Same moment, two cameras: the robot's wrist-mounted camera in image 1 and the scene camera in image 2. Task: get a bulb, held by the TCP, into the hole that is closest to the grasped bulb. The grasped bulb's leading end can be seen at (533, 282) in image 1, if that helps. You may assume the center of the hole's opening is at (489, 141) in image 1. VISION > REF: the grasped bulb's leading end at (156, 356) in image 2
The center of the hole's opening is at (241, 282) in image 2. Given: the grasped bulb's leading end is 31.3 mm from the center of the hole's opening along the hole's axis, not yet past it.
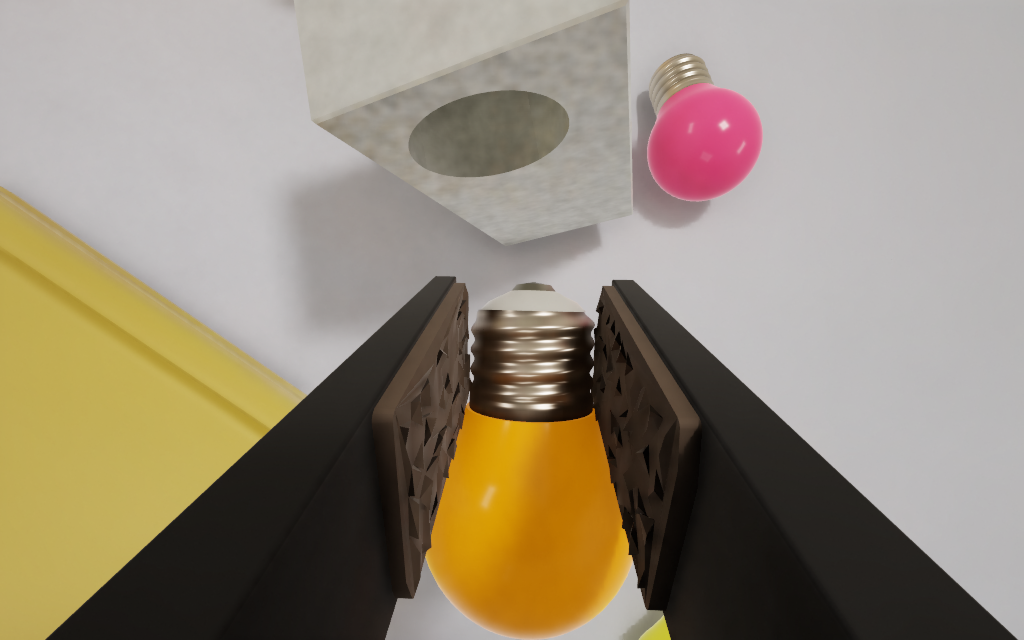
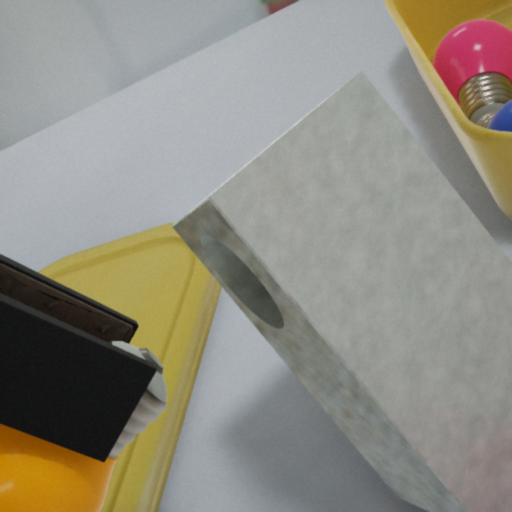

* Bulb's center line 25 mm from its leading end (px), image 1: (530, 405)
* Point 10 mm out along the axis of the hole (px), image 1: (497, 187)
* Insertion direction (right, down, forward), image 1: [-0.17, -0.98, 0.07]
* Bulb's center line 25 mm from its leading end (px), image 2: (84, 421)
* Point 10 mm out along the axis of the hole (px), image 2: (214, 305)
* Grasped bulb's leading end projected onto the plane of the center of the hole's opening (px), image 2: (243, 279)
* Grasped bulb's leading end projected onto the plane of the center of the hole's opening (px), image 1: (507, 134)
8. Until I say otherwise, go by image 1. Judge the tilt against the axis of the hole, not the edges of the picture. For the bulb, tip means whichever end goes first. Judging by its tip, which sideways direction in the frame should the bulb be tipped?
Left
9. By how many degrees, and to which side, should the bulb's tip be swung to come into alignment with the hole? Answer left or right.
11.6 degrees, left
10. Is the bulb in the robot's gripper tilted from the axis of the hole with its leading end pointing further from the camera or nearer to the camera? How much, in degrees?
5.0° nearer
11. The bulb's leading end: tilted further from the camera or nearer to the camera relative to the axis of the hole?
Nearer
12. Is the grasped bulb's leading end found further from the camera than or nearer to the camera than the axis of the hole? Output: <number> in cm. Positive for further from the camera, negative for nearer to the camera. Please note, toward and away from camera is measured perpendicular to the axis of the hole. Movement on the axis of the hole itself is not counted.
-0.2
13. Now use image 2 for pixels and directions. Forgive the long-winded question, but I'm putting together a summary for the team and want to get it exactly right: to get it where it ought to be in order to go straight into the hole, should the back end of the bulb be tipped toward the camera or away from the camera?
Toward
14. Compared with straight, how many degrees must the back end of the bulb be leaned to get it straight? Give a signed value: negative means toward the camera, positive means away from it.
-12.6°
